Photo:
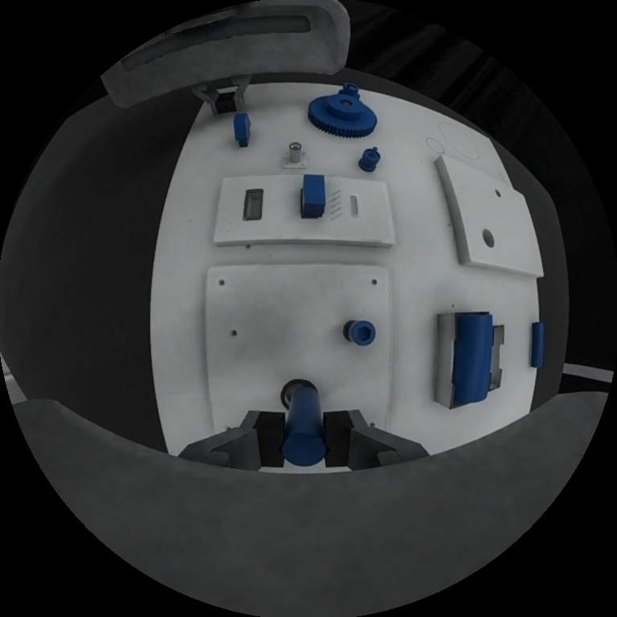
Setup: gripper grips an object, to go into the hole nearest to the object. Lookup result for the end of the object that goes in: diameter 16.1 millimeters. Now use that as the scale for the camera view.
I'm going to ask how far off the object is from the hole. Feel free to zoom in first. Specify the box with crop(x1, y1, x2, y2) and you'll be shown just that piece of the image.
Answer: crop(250, 340, 350, 440)
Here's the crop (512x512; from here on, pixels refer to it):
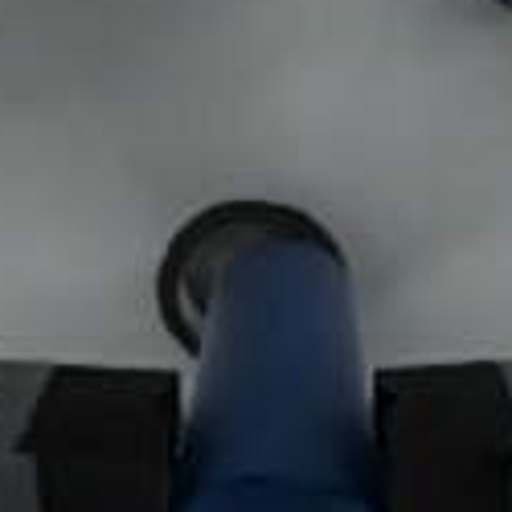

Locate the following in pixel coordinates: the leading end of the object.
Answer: (283, 304)

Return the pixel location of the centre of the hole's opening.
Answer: (254, 291)

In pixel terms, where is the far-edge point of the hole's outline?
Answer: (263, 359)

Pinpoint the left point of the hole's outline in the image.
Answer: (179, 300)

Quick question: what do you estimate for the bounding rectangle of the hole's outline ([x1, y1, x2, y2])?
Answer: [178, 221, 329, 358]

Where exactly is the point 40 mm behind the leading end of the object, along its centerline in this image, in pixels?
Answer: (278, 490)

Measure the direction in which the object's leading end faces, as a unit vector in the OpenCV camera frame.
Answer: [0.00, 0.04, 1.00]

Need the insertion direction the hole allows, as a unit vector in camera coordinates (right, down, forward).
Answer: [-0.07, 0.06, 1.00]

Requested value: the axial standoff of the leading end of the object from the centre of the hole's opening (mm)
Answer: 3.5 mm

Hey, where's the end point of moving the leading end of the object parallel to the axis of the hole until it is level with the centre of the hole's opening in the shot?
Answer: (282, 293)

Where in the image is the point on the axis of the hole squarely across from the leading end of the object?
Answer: (255, 302)

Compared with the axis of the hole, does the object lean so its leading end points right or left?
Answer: Right

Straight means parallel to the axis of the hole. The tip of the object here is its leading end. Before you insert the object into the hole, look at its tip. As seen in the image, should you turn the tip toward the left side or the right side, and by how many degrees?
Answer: The left side, 4.2 degrees

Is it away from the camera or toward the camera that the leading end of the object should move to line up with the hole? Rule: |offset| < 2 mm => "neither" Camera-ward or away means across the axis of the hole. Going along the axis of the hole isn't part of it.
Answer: neither

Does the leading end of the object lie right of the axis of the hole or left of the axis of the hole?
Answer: Right

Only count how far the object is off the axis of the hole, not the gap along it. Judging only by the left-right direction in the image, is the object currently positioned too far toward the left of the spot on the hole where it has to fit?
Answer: No

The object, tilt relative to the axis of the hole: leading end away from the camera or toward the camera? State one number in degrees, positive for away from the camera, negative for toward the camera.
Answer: -1.0
